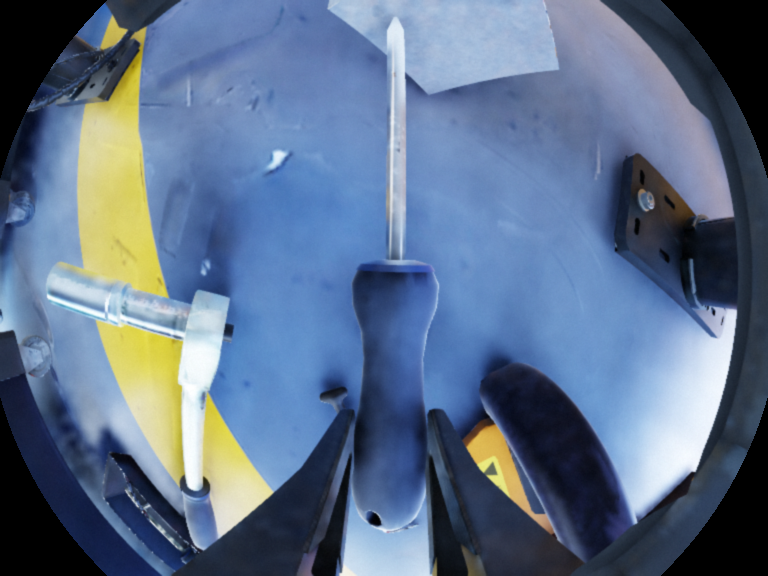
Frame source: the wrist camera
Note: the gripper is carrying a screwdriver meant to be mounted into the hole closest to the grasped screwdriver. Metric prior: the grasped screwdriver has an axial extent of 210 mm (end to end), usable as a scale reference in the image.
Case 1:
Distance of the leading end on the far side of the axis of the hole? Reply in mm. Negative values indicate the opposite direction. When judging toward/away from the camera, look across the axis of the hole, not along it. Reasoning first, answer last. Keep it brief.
Leading end at [395, 17], hole at [378, 11]
Gap along the axis ≈ 0.4 mm
Pushed straight in, it lands at [395, 17]
Its miss has a component of 6.2 px away from the camera
Scale that way ≈ 1.83 px/mm
Offset = 6.2 / 1.83 = 3.4 mm
So: +3.4
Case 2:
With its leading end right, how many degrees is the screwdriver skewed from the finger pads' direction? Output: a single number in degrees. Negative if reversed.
-1
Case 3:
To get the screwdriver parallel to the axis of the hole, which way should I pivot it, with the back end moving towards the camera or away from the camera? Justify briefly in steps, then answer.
If it were straight, the screwdriver would be seen about 37° from end-on
It's seen about 41° from end-on
Its back end leans 41 - 37 = 4° away from the camera, so its leading end points towards the camera
So: Towards
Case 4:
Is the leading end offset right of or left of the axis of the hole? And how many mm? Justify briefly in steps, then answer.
Leading end at [395, 17], hole at [378, 11]
Gap along the axis ≈ 0.4 mm
Pushed straight in, it lands at [395, 17]
Its miss has a component of 17.1 px right
Scale that way ≈ 2.7 px/mm
Offset = 17.1 / 2.7 = 6.3 mm
So: 6.3 mm right
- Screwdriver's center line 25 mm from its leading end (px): [395, 61]
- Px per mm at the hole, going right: 2.7
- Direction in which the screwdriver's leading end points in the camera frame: [0.01, -0.99, -0.13]
